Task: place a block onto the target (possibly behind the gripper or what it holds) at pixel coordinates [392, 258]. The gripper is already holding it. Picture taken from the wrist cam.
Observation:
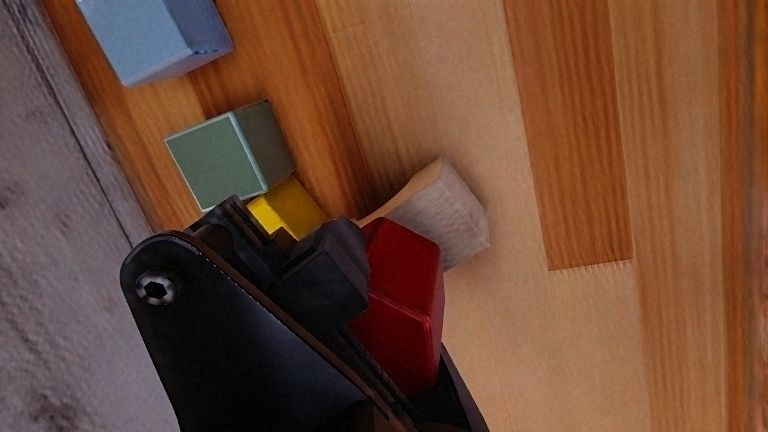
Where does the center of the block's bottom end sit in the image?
(386, 273)
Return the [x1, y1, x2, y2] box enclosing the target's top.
[303, 177, 491, 325]
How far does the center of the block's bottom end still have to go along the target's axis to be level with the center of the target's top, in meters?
0.0077 m
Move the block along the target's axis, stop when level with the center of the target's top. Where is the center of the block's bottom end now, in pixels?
(390, 262)
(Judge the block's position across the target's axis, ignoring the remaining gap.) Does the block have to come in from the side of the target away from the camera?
Yes
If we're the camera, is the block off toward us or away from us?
away from us
